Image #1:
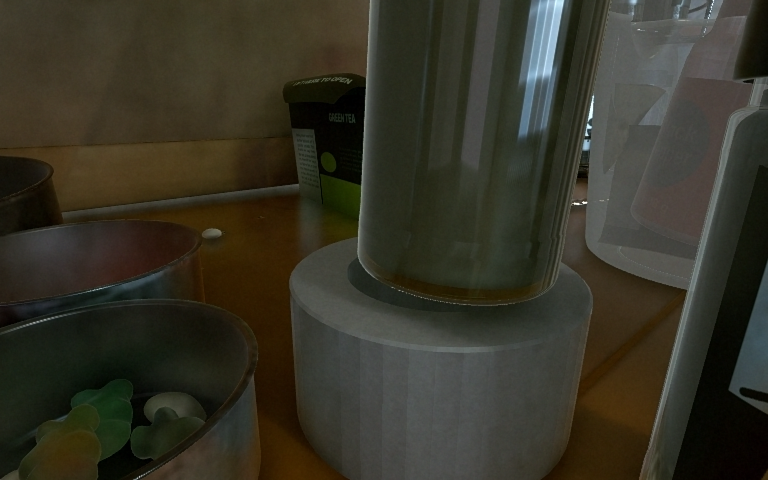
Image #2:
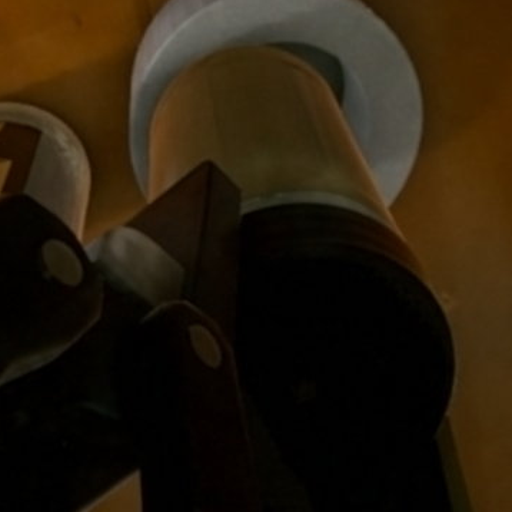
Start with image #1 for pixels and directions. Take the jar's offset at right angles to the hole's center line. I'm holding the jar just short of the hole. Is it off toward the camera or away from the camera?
It's off toward the camera.
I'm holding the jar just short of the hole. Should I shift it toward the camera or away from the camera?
I should shift it away from the camera.
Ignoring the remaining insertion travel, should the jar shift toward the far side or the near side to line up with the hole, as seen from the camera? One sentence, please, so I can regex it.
It should shift toward the far side.
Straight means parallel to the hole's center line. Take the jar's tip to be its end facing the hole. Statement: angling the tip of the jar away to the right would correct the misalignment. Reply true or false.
true
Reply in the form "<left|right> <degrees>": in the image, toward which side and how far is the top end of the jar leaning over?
right 2.9
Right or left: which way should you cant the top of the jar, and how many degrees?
Left, 2.9 degrees
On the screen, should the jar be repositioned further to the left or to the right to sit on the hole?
It should be repositioned further to the left.
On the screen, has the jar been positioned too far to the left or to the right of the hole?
It has been positioned too far to the right.
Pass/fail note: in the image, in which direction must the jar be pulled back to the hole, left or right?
Left
